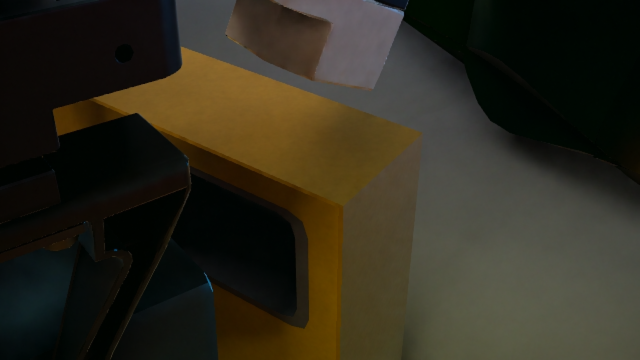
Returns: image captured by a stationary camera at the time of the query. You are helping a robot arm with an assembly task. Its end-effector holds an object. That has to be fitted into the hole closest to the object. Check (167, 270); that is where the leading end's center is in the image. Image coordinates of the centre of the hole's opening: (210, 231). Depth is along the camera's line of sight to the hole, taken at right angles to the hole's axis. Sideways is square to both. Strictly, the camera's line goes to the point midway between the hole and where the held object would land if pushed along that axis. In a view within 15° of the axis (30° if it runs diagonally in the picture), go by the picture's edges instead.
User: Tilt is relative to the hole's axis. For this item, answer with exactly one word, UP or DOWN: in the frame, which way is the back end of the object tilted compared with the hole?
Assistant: UP

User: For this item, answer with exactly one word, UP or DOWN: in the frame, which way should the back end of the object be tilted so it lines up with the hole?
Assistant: DOWN

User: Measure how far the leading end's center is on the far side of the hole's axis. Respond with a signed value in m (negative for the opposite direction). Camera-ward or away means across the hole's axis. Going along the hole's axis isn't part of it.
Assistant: -0.002

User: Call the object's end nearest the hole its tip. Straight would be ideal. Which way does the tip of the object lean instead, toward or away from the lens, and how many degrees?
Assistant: Toward the lens, 9°

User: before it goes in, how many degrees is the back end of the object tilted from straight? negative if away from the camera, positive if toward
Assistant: -9°

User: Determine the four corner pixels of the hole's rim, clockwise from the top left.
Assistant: (125, 143), (294, 220), (297, 322), (143, 240)

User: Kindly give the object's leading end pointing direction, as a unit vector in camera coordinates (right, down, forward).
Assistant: [0.80, -0.31, 0.52]

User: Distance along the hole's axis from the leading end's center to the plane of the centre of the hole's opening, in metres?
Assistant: 0.018 m

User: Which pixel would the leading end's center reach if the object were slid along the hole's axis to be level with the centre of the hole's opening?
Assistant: (215, 232)
